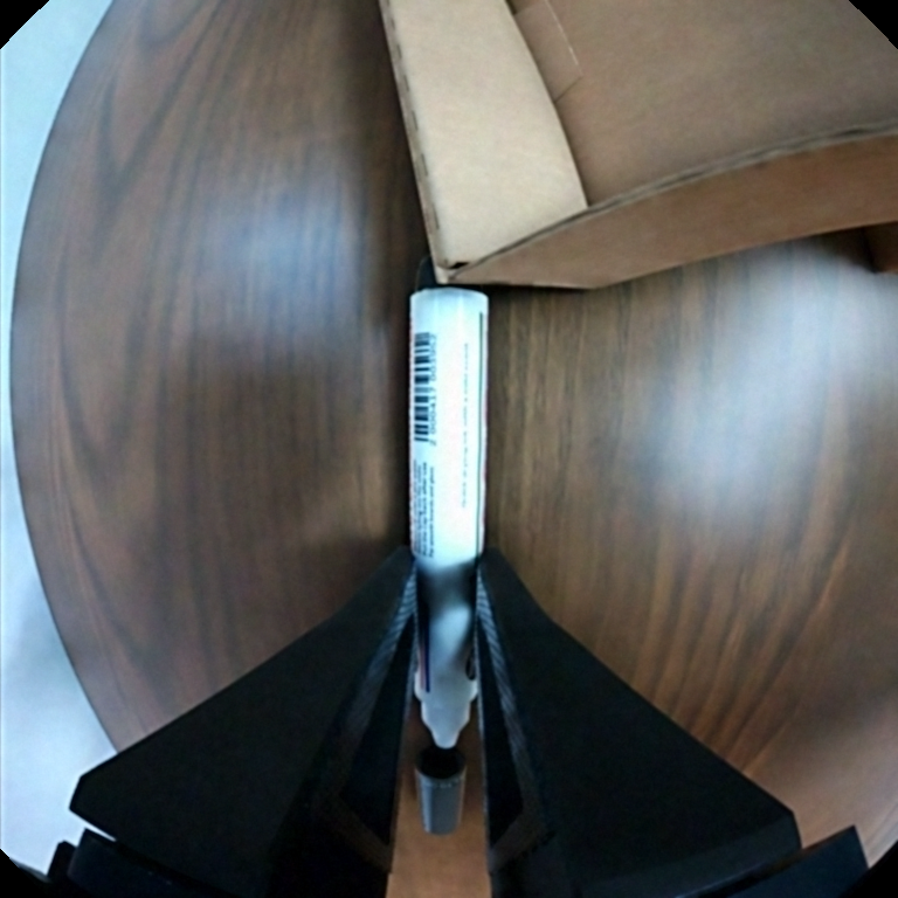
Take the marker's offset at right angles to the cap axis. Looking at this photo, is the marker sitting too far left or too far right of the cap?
It's sitting too far right.
